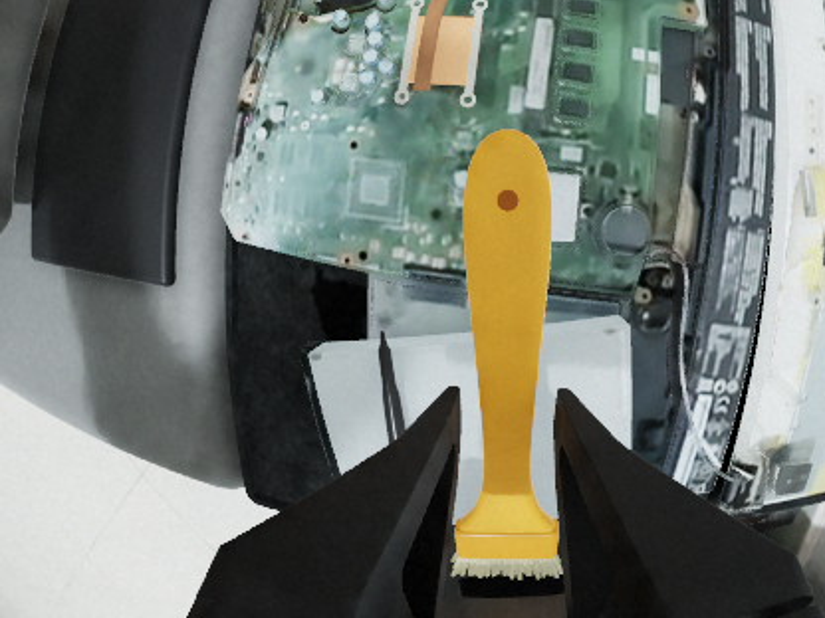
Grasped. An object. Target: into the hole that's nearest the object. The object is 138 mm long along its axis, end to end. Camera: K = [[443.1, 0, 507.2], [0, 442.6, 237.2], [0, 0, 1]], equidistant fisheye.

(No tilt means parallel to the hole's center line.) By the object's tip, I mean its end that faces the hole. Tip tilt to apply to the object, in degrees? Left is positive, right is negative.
-4.8°

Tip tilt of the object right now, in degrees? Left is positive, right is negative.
+4.8°

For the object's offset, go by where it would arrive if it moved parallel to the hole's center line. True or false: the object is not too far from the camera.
False

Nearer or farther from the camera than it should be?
farther

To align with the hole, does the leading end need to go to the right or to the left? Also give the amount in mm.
Right, 2.1 mm

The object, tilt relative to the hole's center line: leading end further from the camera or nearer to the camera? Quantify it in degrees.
Further, 10.0°

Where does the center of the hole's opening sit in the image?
(515, 586)

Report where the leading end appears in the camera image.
(507, 571)

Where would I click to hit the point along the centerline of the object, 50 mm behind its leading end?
(507, 469)

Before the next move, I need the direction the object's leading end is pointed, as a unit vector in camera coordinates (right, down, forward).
[0.00, 0.98, 0.20]

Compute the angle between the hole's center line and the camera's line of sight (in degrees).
43.0°

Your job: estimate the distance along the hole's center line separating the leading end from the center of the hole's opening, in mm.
6.6 mm

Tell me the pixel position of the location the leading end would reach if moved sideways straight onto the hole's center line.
(513, 574)

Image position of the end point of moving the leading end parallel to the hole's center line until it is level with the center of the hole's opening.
(508, 583)
